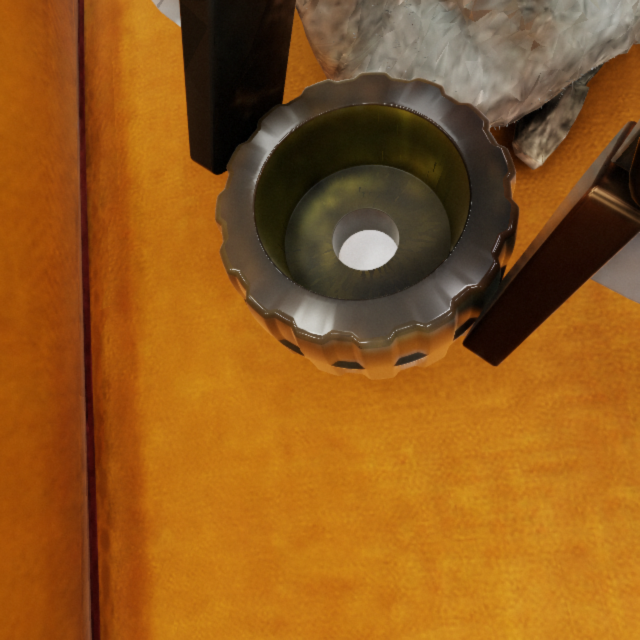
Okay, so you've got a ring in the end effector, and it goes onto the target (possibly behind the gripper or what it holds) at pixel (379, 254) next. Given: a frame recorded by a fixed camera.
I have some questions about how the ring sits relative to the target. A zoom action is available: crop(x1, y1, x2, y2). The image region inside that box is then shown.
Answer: crop(230, 60, 560, 390)
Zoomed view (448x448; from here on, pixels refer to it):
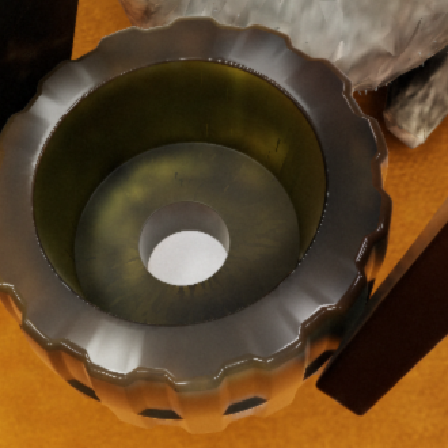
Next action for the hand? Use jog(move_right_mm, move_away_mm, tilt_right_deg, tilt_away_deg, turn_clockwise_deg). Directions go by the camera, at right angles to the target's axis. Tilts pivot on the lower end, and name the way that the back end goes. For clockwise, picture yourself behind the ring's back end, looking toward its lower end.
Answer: jog(2.9, 4.0, 1, -2, 0)
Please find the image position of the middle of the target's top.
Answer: (202, 264)
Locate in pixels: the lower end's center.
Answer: (188, 270)
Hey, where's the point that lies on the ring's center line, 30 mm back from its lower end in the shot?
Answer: (174, 190)
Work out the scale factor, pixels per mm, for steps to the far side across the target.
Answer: 4.7
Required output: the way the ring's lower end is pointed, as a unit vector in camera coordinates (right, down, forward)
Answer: [0.17, 0.25, 0.95]
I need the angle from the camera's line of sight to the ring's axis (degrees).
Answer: 22 degrees
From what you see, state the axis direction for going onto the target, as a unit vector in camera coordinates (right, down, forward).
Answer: [0.15, 0.21, 0.97]
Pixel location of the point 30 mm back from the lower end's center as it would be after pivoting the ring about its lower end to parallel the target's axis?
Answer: (178, 197)
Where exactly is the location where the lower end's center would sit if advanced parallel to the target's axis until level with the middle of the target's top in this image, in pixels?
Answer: (190, 284)
